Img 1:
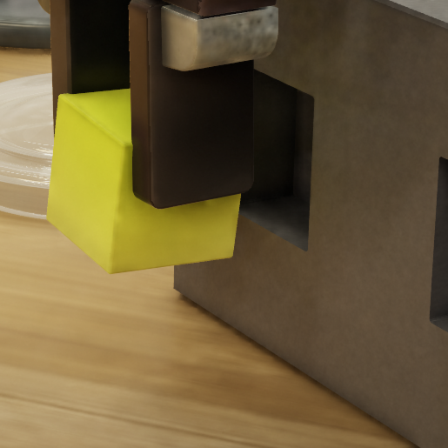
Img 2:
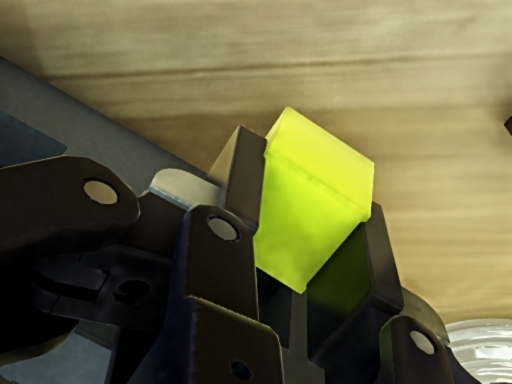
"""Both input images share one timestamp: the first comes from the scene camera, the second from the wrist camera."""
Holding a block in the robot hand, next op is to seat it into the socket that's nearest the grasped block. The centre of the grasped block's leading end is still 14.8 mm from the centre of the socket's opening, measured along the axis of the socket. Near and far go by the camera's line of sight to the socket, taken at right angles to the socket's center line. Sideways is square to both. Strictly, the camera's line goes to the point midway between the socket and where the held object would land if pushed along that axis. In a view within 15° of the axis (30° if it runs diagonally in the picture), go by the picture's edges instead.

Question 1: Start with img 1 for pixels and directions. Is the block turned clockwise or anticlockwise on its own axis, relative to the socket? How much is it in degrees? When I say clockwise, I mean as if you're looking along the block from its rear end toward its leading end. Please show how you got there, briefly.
Across its leading end, its midline runs from [199, 231] to [215, 105]
Matched to the socket, that would run from [203, 233] to [211, 103]
So it's rolled about 6° clockwise
So: Clockwise, 6°
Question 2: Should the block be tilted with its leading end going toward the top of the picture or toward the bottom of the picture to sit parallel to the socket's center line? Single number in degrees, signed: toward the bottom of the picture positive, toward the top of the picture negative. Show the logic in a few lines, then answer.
Leading end at [207, 169]
20 mm back along its center line: [113, 179]
If it were straight, that would be at [113, 183]
The difference has a component of 3.7 px toward the top of the picture
At about 5.45 px/mm, that's 3.7 / 5.45 = 0.7 mm
Its rear end leans asin(0.7 / 20) = 2° that way, so its leading end points toward the bottom of the picture
So: -2
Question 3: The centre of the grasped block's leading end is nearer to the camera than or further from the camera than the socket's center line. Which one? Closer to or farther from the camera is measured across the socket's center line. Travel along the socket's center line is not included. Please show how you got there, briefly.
Img 1: leading end at [207, 169], socket at [268, 153]
Img 2: leading end at [264, 235], socket at [241, 280]
Let g be the gap along the axis, d the offset away from img 1's camera, and s the offset downward in img 1
s ≈ 1.2 mm
In img 1 it looks 11.7 mm out along the axis: 0.86 g + 0.51 d = 11.7
In img 2 it looks -2.2 mm across the axis (right is positive): 0.79 d - 0.62 s = -2.2
Solving: g = 14.7 mm, d = -1.8 mm
So: Nearer
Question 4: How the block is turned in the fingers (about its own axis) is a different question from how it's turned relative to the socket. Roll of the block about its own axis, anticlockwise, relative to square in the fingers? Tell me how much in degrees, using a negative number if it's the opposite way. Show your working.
Across its leading end, its midline runs from [199, 231] to [215, 105]
Square in the fingers, that would run from [203, 234] to [210, 103]
So it's rolled about 7° clockwise
So: -7
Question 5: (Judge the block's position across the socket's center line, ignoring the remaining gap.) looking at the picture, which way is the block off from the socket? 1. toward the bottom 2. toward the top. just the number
1
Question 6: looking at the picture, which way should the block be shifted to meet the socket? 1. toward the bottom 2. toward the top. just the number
2
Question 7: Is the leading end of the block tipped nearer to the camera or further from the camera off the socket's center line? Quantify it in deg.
Further, 1°
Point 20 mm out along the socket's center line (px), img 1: [177, 167]
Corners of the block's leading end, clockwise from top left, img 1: [181, 81], [250, 130], [233, 258], [166, 205]
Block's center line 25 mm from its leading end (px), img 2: [322, 161]
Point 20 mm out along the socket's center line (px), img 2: [283, 226]
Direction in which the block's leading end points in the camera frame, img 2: [-0.51, 0.70, 0.51]
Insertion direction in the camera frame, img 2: [-0.52, 0.71, 0.47]
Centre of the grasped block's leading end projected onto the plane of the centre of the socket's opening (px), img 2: [234, 275]
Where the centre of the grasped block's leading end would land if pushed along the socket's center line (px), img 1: [274, 158]
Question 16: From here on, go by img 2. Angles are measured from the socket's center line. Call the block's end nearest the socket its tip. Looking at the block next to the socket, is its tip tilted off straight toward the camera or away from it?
Its tip is tilted off away from the camera.
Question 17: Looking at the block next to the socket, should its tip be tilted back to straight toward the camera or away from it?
Its tip should be tilted back toward the camera.
